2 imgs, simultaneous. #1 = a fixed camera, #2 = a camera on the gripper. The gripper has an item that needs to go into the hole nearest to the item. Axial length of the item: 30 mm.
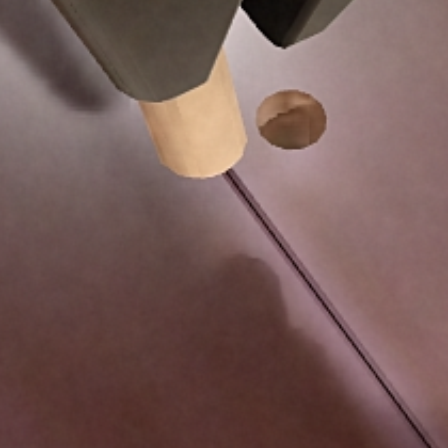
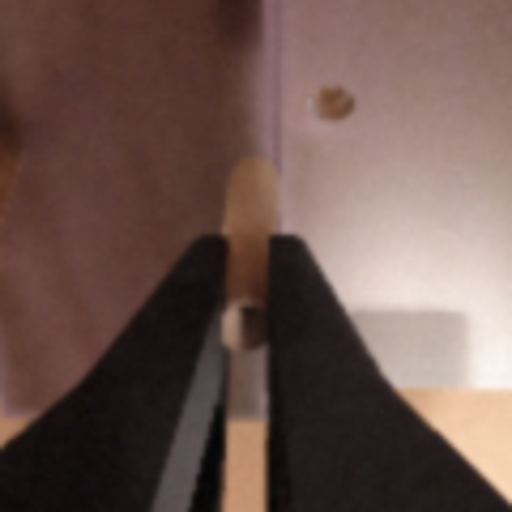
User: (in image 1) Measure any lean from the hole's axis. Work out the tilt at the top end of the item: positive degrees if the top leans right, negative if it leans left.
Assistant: -6°
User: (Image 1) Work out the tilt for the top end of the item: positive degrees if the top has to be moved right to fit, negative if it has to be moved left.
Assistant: +6°
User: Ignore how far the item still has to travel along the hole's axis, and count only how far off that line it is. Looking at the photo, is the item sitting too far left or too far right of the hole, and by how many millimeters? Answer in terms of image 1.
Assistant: Too far left, 6.1 mm
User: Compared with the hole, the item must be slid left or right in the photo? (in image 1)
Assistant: Right
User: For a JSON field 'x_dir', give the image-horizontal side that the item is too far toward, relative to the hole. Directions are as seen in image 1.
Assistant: left
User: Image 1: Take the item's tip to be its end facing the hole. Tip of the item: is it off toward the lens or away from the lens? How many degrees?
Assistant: Toward the lens, 14°
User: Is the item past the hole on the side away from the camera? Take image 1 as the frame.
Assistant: No
